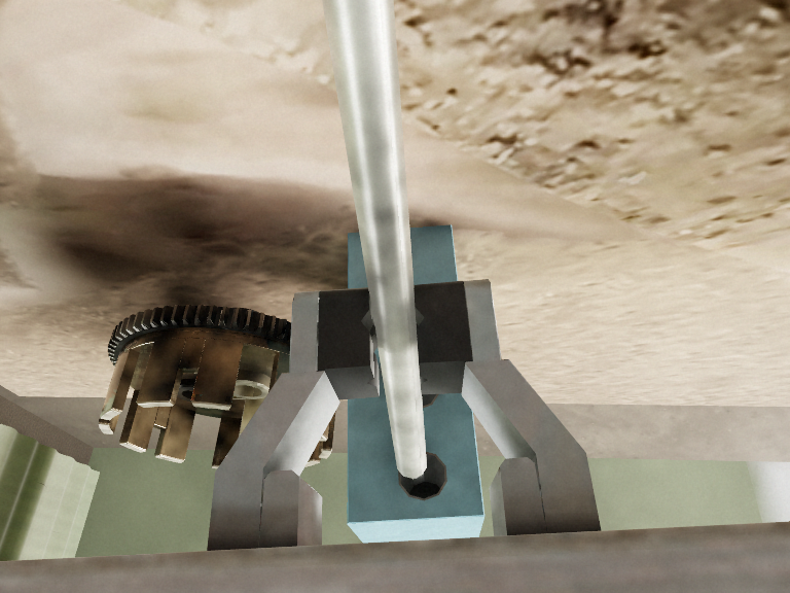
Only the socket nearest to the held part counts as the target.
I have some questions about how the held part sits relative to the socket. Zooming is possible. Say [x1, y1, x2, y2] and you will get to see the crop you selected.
[320, 400, 450, 530]
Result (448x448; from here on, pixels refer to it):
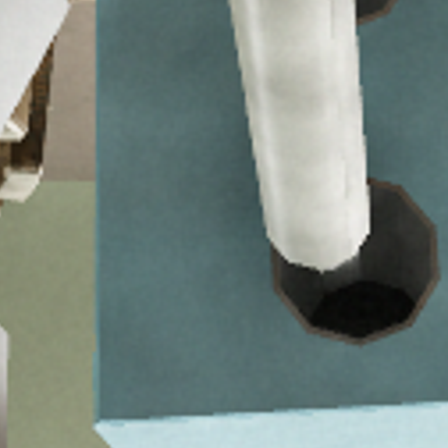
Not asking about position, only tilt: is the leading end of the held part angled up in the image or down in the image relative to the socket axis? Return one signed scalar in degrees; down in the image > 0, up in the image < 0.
+10
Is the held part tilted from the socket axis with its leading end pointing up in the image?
no
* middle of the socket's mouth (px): (354, 257)
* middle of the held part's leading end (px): (317, 218)
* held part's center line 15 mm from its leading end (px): (308, 134)
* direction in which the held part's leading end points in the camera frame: [0.07, 0.66, 0.75]
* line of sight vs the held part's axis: 25°
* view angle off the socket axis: 14°
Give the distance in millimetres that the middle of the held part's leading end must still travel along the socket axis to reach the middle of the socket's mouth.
Hard to tell when looking along the axis: roughly 0 to 20 mm. A look from the side would help.
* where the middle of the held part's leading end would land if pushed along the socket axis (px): (327, 264)
